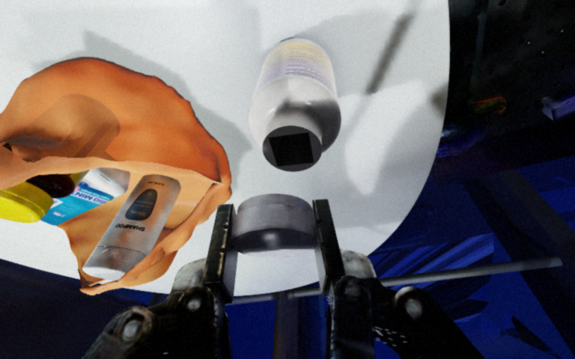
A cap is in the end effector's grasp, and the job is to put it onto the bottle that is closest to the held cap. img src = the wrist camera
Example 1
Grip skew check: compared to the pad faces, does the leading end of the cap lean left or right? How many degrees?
Right, 2 deg
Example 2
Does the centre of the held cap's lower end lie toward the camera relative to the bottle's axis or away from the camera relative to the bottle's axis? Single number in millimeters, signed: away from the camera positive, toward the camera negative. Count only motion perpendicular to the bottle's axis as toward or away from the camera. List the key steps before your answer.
Leading end at [275, 212], bottle at [291, 150]
Gap along the axis ≈ 30.8 mm
Pushed straight on, it lands at [280, 168]
Its miss has a component of 18.7 px away from the camera
Scale that way ≈ 1.32 px/mm
Offset = 18.7 / 1.32 = 14.2 mm
So: 14.2
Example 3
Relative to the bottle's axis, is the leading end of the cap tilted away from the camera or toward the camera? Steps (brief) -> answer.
If it were straight, the cap would be seen about 56° from end-on
It's seen about 64° from end-on
Its rear end leans 64 - 56 = 8° away from the camera, so its leading end points toward the camera
So: Toward
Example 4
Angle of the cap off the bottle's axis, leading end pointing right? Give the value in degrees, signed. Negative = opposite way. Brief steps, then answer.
Leading end at [275, 212]
10 mm back along its center line: [275, 232]
If it were straight, that would be at [273, 230]
The difference has a component of 2.1 px right
At about 2.16 px/mm, that's 2.1 / 2.16 = 1.0 mm
Its rear end leans asin(1.0 / 10) = 6° that way, so its leading end points left
So: -6
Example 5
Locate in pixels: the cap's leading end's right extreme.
[311, 212]
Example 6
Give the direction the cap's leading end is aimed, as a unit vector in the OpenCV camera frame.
[-0.03, -0.82, 0.57]
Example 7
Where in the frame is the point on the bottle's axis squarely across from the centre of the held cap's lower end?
[288, 195]
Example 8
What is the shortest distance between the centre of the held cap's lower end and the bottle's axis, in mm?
15.3 mm
